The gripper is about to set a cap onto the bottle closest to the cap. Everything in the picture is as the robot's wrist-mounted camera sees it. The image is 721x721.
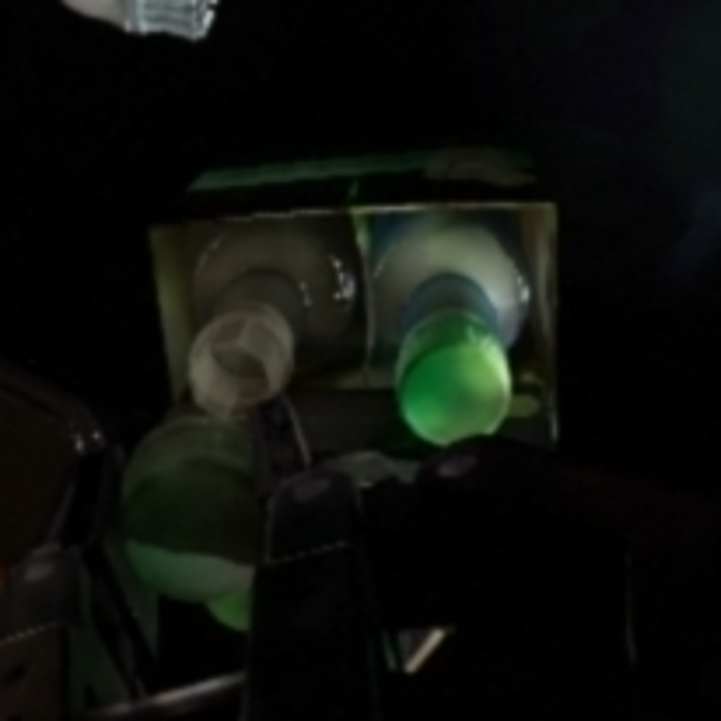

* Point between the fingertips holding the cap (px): (201, 475)
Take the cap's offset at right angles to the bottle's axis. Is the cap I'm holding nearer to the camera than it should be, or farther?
It's nearer than it should be.
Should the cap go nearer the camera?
No
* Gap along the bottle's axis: 57.6 mm
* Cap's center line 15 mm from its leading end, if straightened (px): (178, 528)
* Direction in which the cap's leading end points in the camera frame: [0.04, -0.20, 0.98]
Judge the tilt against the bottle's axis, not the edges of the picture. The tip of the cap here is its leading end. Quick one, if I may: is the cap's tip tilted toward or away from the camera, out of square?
Away
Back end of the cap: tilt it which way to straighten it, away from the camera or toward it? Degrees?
Away from the camera, 10.0°
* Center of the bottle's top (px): (232, 382)
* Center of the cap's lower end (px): (198, 482)
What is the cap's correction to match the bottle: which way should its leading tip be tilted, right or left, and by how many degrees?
Right, 9.6 degrees
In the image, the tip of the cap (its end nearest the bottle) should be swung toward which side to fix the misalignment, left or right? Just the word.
right
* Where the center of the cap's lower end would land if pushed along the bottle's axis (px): (254, 356)
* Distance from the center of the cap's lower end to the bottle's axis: 8.3 mm
